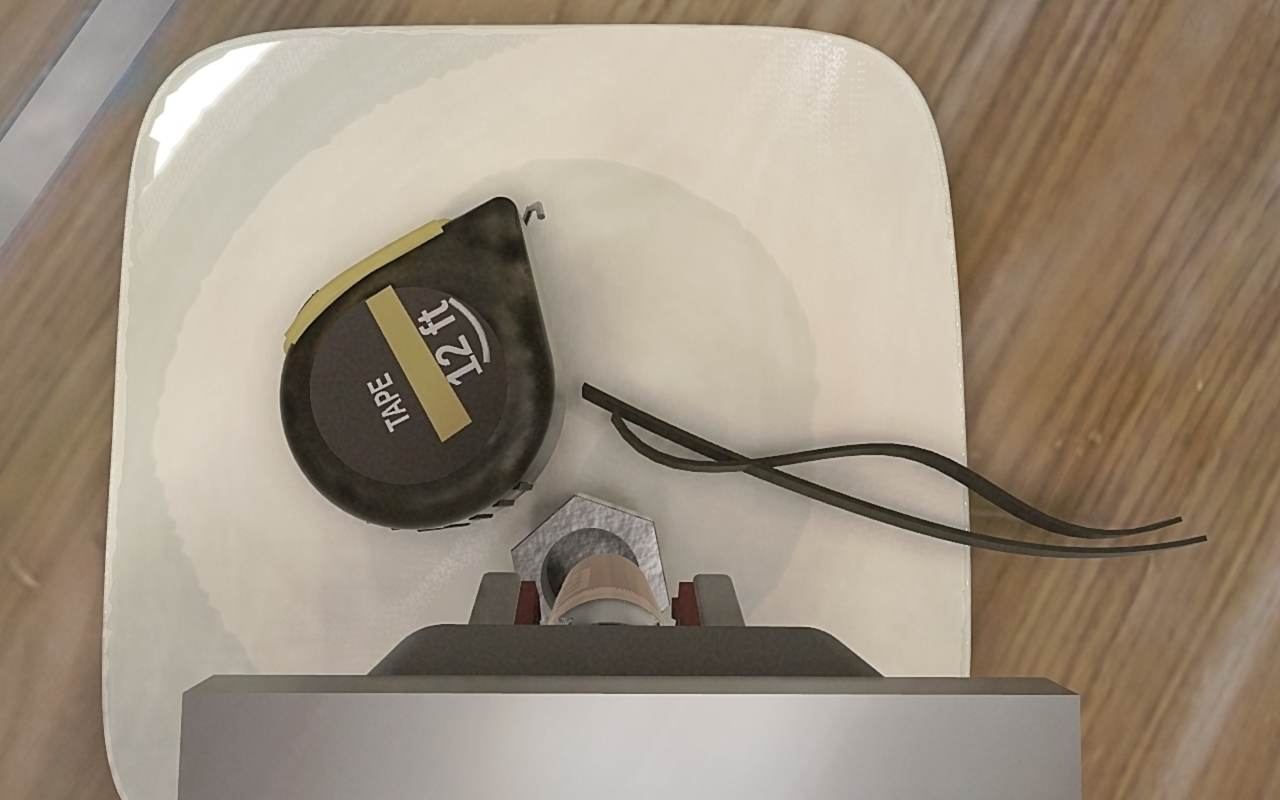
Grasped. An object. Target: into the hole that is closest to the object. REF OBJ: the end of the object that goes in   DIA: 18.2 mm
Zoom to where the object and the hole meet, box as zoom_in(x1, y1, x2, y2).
zoom_in(490, 470, 720, 700)
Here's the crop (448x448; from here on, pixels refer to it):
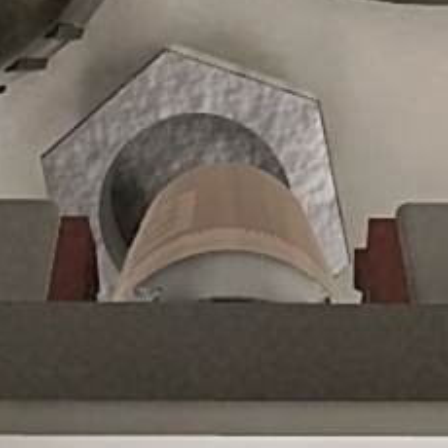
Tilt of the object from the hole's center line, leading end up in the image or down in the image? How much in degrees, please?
1° up
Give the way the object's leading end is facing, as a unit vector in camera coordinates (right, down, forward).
[-0.04, 0.08, 1.00]
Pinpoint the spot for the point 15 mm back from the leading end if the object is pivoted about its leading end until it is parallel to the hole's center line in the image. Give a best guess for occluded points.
[224, 272]
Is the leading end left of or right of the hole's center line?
right
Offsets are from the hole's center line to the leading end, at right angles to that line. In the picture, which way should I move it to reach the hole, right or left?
left
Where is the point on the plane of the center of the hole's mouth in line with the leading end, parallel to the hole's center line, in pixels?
[226, 239]
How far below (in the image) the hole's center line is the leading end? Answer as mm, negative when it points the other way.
+3.0
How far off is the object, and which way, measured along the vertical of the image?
3.0 mm toward the bottom
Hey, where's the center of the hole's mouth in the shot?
[195, 210]
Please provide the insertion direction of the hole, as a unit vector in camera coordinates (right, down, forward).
[-0.03, 0.10, 0.99]
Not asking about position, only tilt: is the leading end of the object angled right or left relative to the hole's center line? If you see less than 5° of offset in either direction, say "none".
none
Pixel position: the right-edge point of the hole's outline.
[292, 210]
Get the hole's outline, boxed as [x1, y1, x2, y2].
[98, 112, 292, 309]
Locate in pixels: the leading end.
[225, 250]
